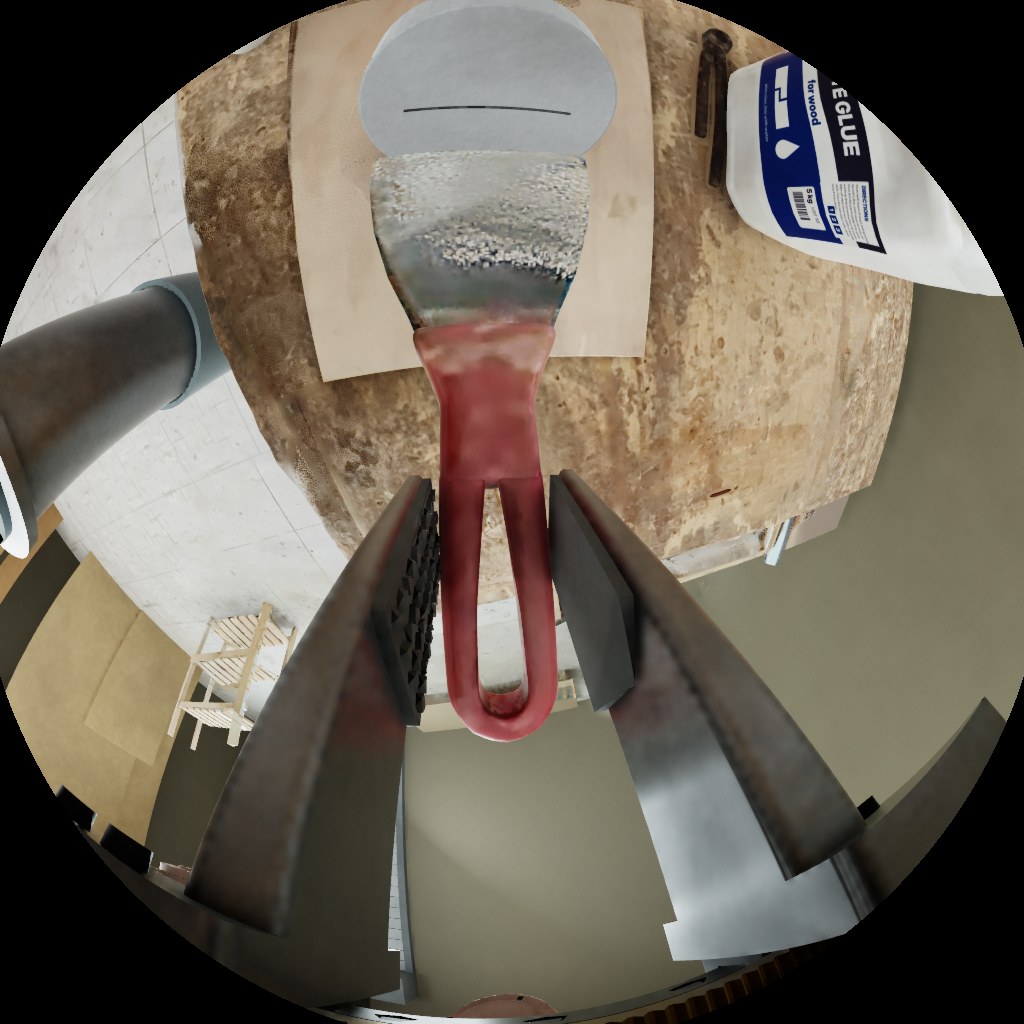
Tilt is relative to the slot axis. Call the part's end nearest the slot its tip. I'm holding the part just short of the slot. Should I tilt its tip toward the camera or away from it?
Toward the camera.
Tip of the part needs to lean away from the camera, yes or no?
No
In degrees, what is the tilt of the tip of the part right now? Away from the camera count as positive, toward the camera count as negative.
+4°
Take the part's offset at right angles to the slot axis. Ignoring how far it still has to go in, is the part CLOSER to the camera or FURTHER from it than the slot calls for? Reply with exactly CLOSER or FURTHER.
CLOSER
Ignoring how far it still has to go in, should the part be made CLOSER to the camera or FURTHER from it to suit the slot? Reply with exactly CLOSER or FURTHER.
FURTHER
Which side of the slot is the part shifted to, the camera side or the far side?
The camera side, 14.0 mm.
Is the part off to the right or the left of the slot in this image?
The left
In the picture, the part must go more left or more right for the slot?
More right
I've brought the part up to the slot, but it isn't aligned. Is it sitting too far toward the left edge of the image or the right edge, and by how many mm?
The left edge, 4.1 mm
